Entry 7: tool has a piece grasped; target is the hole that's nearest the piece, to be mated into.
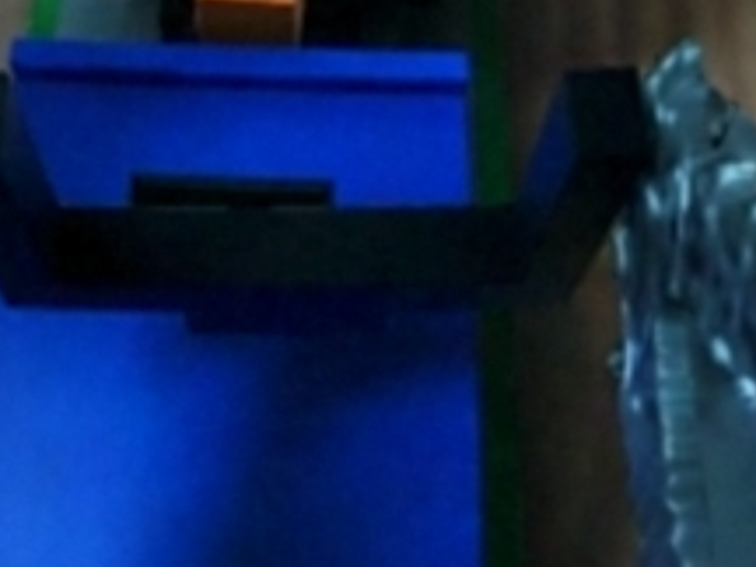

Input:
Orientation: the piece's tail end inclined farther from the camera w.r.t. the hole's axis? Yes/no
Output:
No

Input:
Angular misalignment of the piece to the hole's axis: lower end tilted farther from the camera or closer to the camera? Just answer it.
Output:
Farther

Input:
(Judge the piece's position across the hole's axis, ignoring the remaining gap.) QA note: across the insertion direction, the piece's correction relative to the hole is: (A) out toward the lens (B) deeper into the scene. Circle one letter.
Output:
B

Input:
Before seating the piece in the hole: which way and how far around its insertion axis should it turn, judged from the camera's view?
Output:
clockwise 2°

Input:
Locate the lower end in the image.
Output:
[287, 304]

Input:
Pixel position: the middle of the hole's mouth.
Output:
[228, 222]

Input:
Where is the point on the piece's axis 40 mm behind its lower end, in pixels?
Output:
[285, 135]

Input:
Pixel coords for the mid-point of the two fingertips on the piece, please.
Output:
[286, 173]

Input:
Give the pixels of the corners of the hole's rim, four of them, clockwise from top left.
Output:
[138, 180], [325, 188], [323, 264], [130, 255]

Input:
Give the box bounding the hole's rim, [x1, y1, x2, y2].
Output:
[130, 180, 325, 264]

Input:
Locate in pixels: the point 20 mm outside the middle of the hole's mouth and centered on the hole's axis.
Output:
[222, 135]

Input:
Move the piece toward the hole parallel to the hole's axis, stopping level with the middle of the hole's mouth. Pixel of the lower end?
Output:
[287, 342]

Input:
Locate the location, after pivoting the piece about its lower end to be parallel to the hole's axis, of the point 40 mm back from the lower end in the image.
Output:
[291, 101]

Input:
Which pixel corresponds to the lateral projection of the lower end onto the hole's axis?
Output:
[225, 178]
